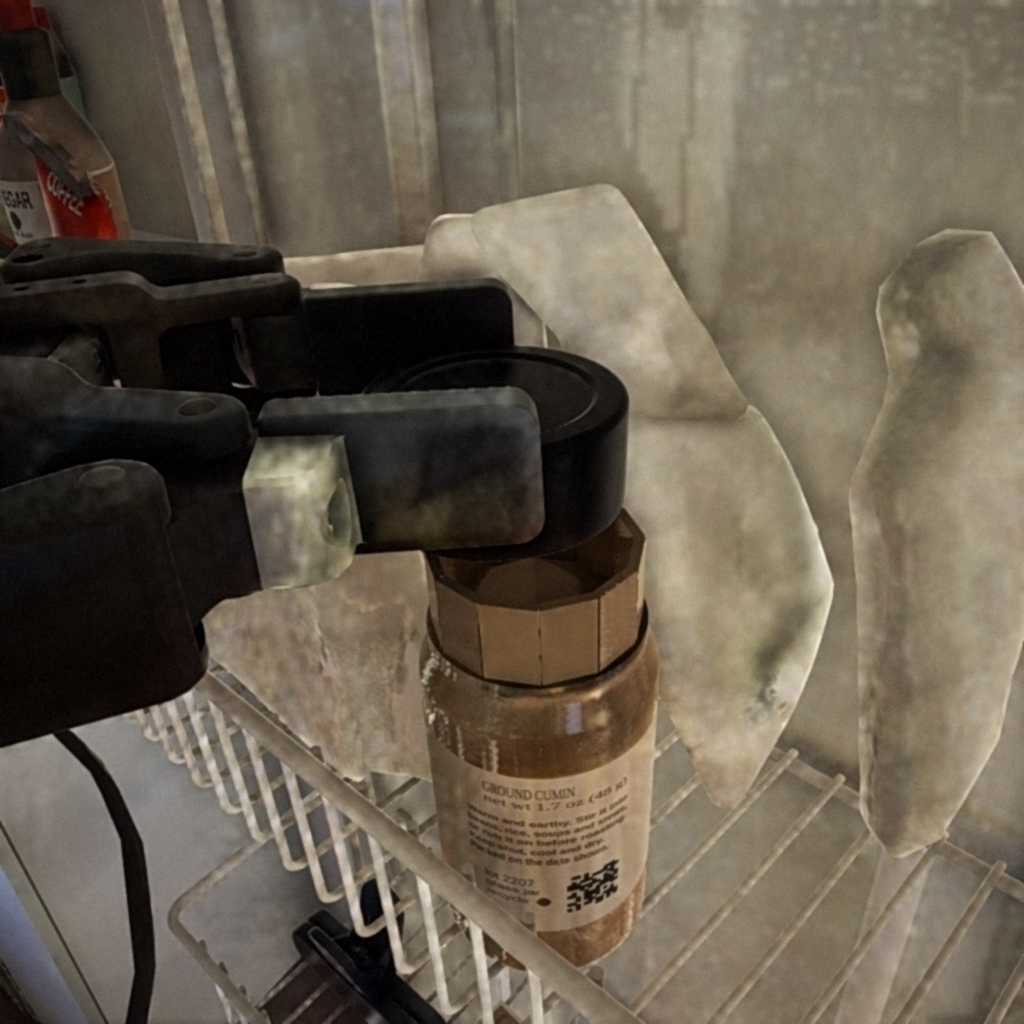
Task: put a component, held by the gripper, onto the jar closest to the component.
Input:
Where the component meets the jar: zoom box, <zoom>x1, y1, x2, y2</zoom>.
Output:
<zoom>220, 270, 700, 750</zoom>
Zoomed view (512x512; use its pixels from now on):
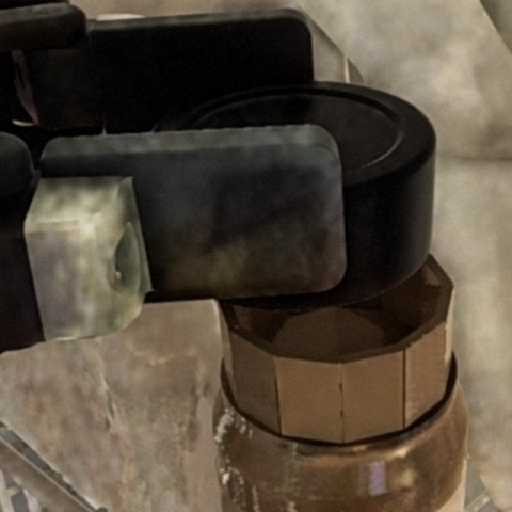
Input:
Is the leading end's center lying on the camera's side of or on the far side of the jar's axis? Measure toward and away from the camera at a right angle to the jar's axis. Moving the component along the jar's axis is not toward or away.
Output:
far side
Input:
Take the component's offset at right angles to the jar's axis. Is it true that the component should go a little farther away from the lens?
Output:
No
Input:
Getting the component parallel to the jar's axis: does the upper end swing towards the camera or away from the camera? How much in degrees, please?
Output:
towards, 1°
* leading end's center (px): x=295, y=235
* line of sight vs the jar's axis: 56°
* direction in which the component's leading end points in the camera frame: [0.03, 0.86, 0.52]
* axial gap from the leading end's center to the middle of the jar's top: 8.8 mm
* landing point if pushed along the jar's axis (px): x=297, y=280
